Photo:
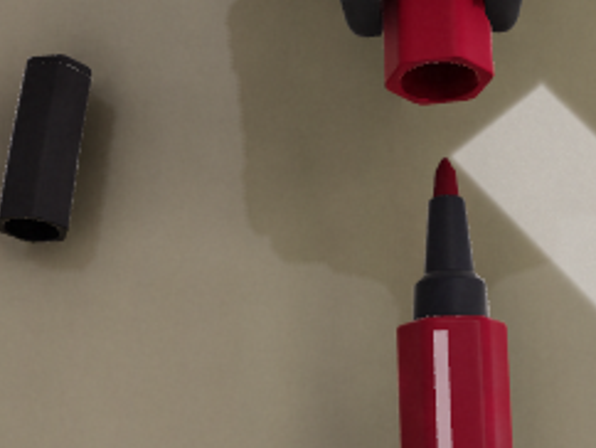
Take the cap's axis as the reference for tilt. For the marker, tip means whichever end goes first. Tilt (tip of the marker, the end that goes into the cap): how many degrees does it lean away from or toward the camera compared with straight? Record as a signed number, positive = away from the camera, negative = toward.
-6°
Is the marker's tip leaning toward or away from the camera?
It's leaning toward the camera.
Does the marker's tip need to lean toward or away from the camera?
It needs to lean away from the camera.
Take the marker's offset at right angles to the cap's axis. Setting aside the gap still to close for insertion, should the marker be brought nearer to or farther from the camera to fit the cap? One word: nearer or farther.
nearer
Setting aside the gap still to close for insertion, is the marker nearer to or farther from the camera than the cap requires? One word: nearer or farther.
farther
